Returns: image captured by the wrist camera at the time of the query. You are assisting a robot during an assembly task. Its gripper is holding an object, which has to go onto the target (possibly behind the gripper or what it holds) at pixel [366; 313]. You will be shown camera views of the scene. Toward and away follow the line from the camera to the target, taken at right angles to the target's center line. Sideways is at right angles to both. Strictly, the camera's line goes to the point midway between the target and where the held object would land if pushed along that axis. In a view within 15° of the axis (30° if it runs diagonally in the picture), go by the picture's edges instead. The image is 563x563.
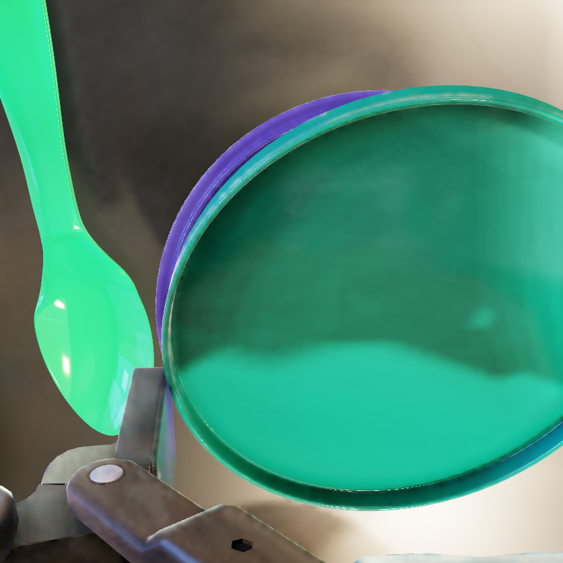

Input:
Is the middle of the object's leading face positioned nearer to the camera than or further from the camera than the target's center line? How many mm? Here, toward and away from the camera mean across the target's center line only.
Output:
Nearer, 1 mm

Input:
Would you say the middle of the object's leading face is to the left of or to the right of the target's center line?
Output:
Right

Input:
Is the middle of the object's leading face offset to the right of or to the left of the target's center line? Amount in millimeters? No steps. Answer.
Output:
Right, 5 mm

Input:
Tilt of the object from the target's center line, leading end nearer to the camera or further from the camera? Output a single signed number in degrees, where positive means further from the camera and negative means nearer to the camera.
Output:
-16

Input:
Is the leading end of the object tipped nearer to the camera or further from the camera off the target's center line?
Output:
Nearer
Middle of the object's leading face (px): (401, 318)
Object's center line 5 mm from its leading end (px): (406, 334)
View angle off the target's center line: 18°
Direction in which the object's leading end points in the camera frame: [-0.01, -0.58, 0.81]
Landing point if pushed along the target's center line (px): (385, 296)
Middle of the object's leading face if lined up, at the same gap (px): (379, 337)
